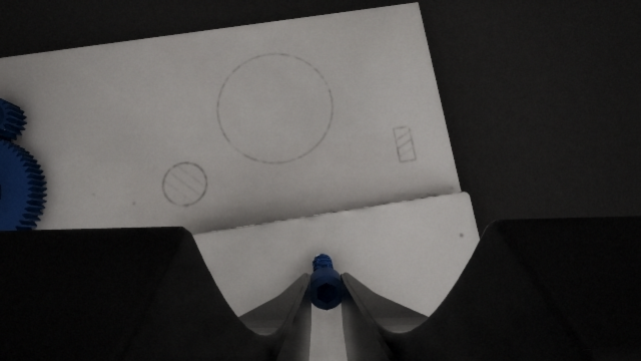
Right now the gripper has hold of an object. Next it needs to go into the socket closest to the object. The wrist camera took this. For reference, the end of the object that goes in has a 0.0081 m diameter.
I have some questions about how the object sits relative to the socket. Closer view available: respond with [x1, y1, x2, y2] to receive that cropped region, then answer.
[280, 210, 390, 320]
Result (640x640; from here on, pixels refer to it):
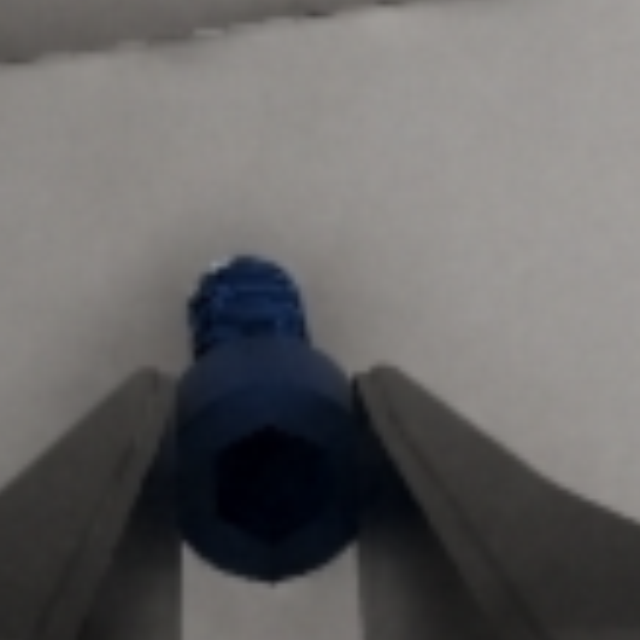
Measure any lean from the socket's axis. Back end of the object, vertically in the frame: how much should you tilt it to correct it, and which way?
18°, up
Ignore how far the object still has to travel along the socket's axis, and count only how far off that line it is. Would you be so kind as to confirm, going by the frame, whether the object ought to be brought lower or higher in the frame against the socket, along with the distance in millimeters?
Lower, 1.1 mm
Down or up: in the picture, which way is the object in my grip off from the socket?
up
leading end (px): [245, 309]
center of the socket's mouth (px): [244, 315]
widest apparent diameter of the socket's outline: 116 px
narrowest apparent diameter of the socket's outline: 114 px
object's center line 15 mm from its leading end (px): [257, 394]
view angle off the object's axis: 21°
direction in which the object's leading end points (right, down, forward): [-0.05, -0.14, 0.99]
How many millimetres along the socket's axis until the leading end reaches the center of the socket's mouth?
Unclear when looking along the axis: probably 2 to 20 mm. A side view would help.
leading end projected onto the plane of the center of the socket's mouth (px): [242, 300]
